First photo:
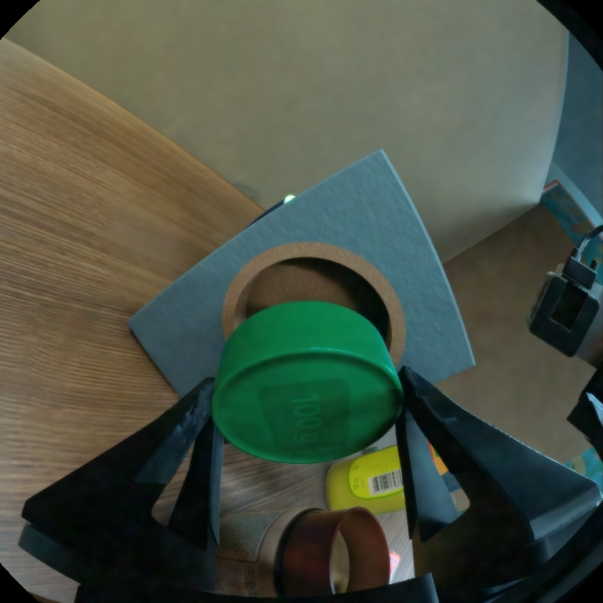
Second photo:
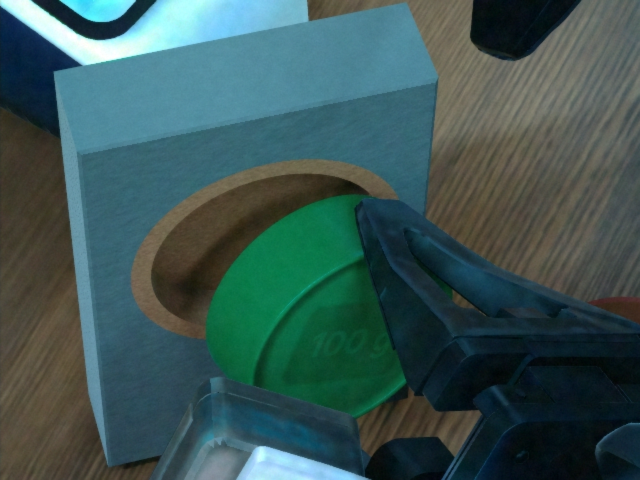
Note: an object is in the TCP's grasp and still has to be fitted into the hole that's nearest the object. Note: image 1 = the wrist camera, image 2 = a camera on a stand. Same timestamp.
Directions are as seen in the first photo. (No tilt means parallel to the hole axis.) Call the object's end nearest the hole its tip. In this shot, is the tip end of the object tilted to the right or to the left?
It's tilted to the left.
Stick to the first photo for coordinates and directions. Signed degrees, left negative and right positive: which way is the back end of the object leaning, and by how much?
+15.9°
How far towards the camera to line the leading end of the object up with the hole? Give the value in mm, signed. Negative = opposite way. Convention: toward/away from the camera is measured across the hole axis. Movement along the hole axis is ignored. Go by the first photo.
9.4
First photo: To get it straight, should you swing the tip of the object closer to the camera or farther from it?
farther
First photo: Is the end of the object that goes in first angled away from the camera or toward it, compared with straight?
toward
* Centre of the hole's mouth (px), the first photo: (309, 337)
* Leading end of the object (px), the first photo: (304, 373)
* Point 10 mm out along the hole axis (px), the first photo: (304, 350)
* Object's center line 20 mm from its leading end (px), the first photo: (307, 413)
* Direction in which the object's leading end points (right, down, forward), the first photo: [-0.05, -0.50, 0.86]
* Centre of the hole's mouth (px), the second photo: (268, 253)
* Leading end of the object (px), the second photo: (309, 289)
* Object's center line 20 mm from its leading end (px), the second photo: (346, 334)
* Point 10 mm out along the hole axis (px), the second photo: (278, 281)
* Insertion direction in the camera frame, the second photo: [-0.28, -0.76, 0.58]
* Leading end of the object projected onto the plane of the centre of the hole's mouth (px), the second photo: (297, 257)
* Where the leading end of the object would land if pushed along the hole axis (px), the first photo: (309, 357)
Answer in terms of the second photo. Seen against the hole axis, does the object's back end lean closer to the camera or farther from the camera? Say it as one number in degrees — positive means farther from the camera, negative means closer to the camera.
-4.3
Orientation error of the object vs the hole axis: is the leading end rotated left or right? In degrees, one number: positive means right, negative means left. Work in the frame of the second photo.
-16.1
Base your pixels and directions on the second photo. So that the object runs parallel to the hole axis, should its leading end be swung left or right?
Right
